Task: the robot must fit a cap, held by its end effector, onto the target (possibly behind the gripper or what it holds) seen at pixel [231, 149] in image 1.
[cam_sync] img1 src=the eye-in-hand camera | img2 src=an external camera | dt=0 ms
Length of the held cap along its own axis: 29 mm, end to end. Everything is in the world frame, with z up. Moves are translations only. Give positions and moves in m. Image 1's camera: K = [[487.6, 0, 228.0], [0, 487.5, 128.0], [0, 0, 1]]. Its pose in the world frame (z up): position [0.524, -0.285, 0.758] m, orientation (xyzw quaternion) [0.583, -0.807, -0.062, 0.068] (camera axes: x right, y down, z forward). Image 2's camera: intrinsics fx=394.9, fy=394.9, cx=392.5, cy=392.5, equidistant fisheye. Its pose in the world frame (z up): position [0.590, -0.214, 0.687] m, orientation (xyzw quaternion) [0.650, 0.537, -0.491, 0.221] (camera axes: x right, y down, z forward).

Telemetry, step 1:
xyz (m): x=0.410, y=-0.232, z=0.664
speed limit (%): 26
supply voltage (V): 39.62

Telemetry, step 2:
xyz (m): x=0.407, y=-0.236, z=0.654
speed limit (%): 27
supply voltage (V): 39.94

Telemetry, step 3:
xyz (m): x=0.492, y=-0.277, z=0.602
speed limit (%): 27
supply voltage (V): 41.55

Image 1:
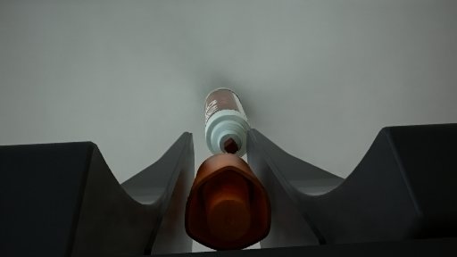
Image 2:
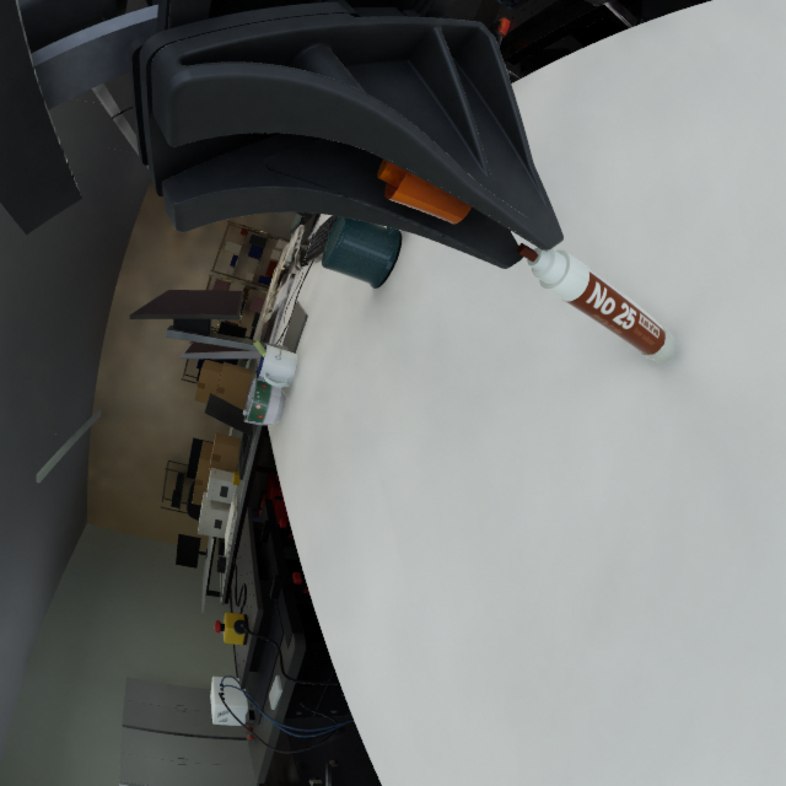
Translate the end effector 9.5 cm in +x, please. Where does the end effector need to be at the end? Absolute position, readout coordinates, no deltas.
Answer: x=0.587, y=-0.277, z=0.602
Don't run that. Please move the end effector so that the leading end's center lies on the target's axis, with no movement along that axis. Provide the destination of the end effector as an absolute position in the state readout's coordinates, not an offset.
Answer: x=0.493, y=-0.281, z=0.602
